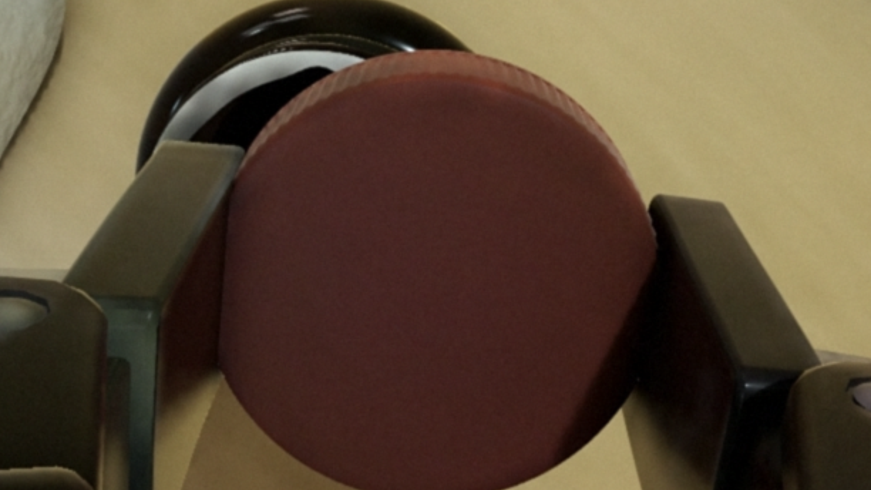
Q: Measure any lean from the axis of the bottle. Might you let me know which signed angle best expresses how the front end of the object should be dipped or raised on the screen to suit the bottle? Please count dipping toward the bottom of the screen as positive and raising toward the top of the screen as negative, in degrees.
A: +9°
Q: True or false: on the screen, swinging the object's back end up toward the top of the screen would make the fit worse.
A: False
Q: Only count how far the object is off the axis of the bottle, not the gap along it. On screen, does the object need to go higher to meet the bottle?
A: Yes
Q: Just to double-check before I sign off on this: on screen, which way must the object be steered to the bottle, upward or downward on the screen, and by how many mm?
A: Upward, 2 mm
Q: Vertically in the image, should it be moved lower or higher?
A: Higher
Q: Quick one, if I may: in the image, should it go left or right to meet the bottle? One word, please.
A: left
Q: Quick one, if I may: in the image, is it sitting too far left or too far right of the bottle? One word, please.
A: right
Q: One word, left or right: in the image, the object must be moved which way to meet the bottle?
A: left
